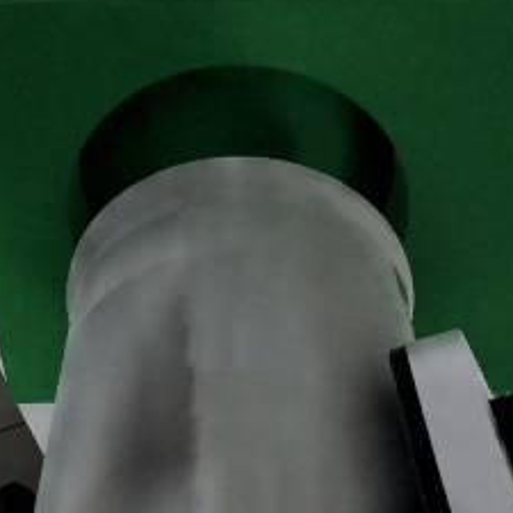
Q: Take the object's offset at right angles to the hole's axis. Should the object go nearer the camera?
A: Yes

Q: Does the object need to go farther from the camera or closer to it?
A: Closer to the camera, by 6 mm.

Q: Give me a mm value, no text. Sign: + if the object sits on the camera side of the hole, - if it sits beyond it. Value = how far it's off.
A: -6
